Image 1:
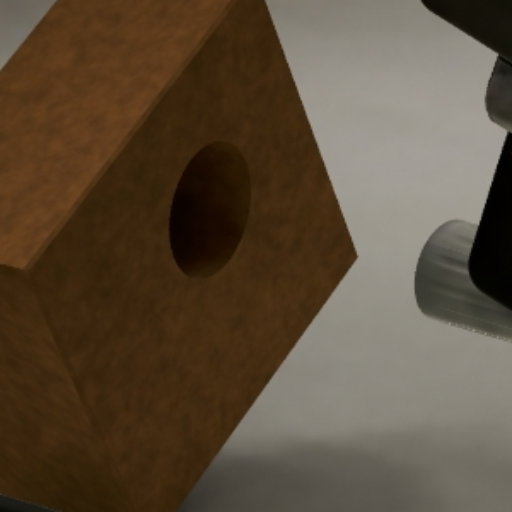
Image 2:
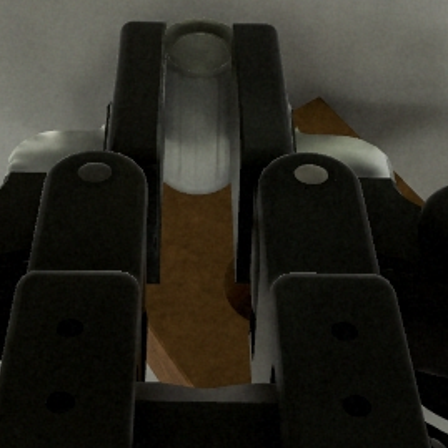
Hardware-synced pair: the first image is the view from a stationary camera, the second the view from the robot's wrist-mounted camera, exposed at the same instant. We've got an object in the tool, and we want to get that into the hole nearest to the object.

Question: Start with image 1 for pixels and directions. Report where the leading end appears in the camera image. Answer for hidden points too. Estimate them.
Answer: [445, 269]
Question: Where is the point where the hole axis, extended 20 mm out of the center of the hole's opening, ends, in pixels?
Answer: [330, 238]
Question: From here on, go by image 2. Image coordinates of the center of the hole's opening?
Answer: [274, 281]
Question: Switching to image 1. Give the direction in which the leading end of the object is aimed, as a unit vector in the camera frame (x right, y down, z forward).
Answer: [-0.77, -0.24, 0.60]
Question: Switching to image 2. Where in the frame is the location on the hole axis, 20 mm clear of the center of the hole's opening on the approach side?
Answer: [269, 220]
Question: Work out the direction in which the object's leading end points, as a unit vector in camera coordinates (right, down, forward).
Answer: [-0.01, 0.65, 0.76]
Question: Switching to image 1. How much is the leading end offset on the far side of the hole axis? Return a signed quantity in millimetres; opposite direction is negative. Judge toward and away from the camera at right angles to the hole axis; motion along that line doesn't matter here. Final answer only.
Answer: +12
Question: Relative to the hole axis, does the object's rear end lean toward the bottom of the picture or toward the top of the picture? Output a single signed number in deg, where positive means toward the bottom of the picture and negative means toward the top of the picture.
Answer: +3
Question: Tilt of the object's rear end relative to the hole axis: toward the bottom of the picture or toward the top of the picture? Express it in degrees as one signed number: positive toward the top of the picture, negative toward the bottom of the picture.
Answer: -3
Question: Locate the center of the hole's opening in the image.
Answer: [210, 210]
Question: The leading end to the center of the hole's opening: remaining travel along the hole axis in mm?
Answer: 31 mm
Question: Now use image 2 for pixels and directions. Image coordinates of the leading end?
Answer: [197, 162]
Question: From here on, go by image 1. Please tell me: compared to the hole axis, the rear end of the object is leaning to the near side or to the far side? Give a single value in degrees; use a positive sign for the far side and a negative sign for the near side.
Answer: -6
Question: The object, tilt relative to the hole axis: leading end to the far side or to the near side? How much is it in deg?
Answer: 6° to the far side
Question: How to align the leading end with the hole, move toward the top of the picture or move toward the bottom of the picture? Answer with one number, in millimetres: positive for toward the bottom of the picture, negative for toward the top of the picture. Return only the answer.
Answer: -1
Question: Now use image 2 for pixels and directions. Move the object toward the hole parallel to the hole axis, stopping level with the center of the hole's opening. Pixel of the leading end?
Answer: [214, 264]
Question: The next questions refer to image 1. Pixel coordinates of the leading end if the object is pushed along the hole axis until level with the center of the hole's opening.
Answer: [256, 225]
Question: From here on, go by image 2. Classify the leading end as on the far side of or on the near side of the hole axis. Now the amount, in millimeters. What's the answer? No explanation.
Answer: 6 mm to the far side
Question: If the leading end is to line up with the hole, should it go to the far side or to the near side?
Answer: Near side
